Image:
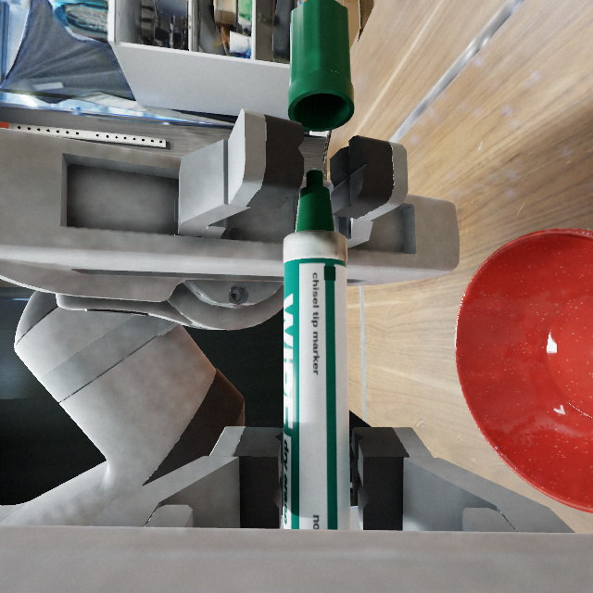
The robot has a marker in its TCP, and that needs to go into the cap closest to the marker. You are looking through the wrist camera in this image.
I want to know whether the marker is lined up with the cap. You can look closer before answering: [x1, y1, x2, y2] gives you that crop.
[230, 40, 460, 270]
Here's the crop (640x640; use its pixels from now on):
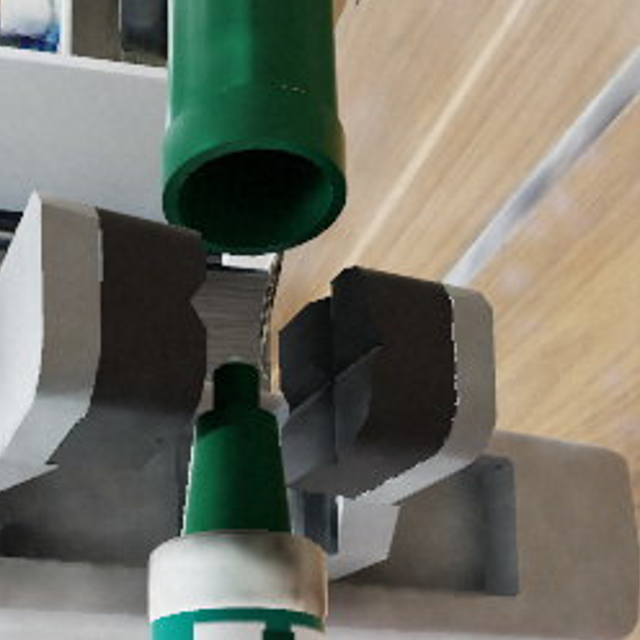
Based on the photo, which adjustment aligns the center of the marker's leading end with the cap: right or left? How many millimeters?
2 mm right
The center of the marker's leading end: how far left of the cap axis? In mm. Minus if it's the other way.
2
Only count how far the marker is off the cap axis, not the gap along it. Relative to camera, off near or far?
Far
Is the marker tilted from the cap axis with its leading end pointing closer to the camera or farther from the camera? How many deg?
1° farther
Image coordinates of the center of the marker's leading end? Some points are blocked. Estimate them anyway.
(235, 354)
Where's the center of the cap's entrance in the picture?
(253, 202)
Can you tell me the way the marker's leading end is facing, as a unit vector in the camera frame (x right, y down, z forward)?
[0.00, -0.99, 0.10]
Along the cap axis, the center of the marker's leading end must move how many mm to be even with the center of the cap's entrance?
13 mm
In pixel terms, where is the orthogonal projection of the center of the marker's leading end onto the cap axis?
(256, 337)
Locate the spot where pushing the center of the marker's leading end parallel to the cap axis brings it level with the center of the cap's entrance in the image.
(233, 224)
